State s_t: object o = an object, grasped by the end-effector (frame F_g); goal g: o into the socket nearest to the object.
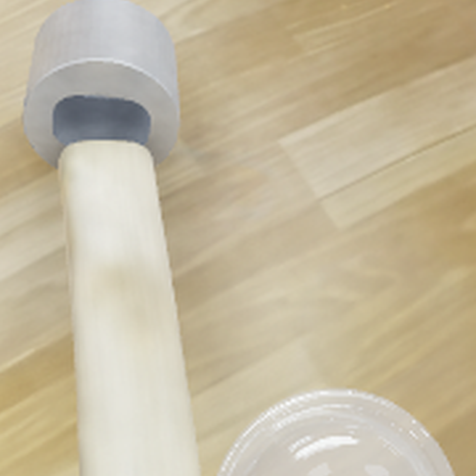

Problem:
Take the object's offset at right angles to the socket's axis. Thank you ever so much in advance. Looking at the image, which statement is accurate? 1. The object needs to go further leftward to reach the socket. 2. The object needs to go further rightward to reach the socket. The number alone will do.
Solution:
1
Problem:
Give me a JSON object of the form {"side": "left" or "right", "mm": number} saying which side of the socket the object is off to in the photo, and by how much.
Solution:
{"side": "right", "mm": 2}
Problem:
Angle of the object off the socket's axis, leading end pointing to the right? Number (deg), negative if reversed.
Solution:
-7
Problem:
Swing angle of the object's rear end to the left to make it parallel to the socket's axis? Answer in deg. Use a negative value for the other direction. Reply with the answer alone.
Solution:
7
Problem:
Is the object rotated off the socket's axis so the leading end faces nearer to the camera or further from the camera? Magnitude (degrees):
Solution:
nearer, 5°
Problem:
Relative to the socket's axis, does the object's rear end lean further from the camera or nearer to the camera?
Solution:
further
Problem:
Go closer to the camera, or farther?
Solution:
Closer.
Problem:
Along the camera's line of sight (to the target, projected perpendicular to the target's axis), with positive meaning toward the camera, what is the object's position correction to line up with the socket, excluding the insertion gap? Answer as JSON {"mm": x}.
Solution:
{"mm": 12}
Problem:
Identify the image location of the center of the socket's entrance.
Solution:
(101,124)
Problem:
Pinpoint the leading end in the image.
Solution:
(104,161)
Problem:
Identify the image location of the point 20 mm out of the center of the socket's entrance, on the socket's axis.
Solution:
(98,167)
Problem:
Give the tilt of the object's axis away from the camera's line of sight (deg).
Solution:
44°
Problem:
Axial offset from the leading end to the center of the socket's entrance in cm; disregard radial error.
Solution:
0.2 cm
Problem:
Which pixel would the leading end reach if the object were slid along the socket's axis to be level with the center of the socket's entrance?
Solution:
(104,156)
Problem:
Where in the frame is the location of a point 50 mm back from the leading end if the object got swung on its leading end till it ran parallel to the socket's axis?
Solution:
(97,282)
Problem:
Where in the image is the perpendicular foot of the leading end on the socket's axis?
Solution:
(100,129)
